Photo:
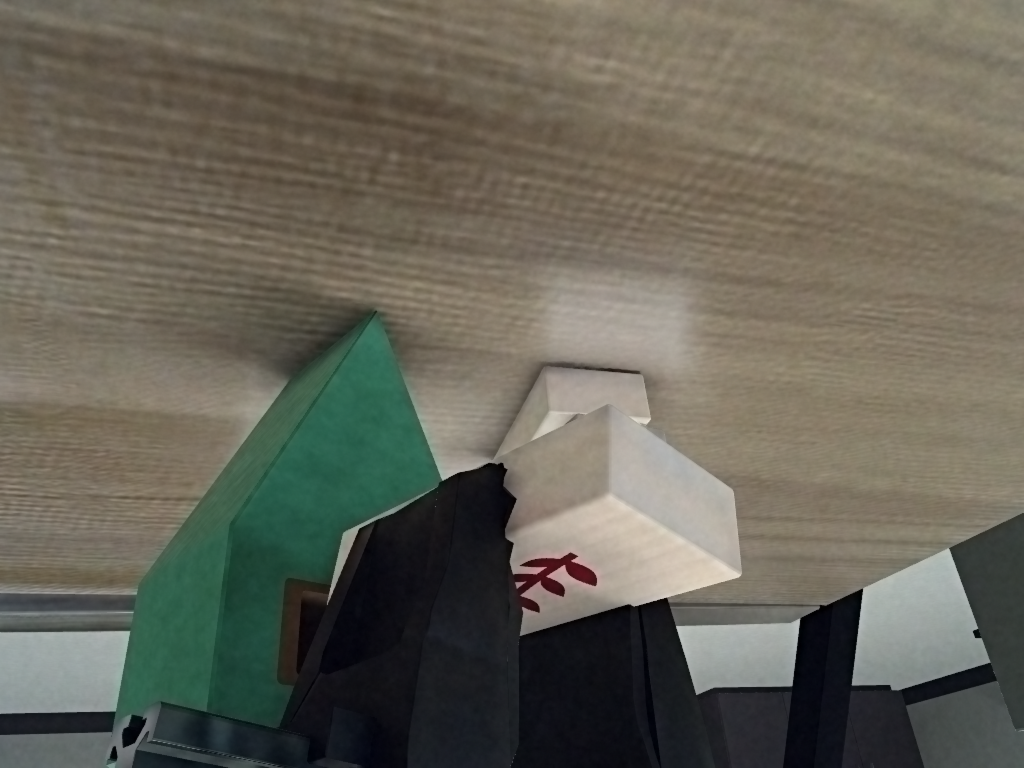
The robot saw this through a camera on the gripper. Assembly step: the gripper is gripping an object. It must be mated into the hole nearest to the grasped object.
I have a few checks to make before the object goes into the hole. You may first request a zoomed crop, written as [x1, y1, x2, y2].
[200, 148, 820, 768]
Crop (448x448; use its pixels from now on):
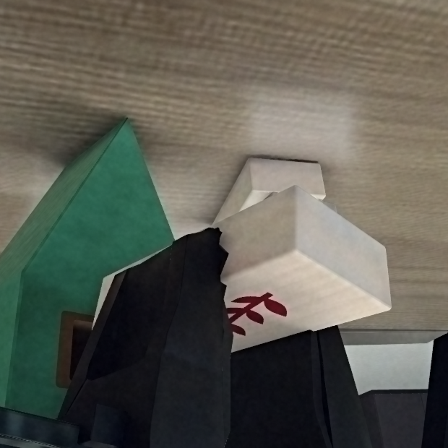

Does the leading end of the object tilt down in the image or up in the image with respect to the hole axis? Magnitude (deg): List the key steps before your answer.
Leading end at (144, 323)
50 mm back along its center line: (301, 264)
If it were straight, that would be at (297, 257)
The difference has a component of 7.6 px down in the image
At about 5.21 px/mm, that's 7.6 / 5.21 = 1.5 mm
Its rear end leans asin(1.5 / 50) = 2° that way, so its leading end points up in the image
Answer: up, 2°

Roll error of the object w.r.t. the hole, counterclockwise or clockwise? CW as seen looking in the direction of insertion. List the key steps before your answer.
Across its leading end, its midline runs from (139, 351) to (149, 297)
Matched to the hole, that would run from (144, 352) to (145, 295)
So it's rolled about 10° clockwise
Answer: clockwise

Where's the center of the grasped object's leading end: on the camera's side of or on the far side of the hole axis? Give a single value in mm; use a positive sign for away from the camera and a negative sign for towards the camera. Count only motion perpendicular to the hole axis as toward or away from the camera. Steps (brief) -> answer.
Leading end at (144, 323), hole at (121, 356)
Gap along the axis ≈ 14.1 mm
Pushed straight in, it lands at (112, 337)
Its miss has a component of 2.6 px towards the camera
Scale that way ≈ 3.19 px/mm
Offset = 2.6 / 3.19 = 0.8 mm
Answer: -0.8

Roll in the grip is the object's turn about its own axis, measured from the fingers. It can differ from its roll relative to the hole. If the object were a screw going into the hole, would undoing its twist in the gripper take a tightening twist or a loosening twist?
It would take a loosening twist of 2 degrees.

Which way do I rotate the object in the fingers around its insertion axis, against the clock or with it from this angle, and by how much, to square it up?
Against the clock, 2°

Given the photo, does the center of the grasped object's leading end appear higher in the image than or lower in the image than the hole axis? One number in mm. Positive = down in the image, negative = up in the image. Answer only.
-5.4

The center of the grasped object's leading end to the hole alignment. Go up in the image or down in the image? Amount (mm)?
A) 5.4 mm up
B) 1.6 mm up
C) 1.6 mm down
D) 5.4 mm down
D

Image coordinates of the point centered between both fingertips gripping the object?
(229, 278)

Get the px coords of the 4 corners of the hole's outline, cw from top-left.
(73, 319), (166, 335), (166, 391), (69, 381)

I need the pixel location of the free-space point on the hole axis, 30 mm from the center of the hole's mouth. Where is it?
(196, 327)

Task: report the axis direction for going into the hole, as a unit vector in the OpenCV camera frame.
[-0.68, 0.42, 0.60]

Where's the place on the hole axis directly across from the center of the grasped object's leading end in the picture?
(154, 343)
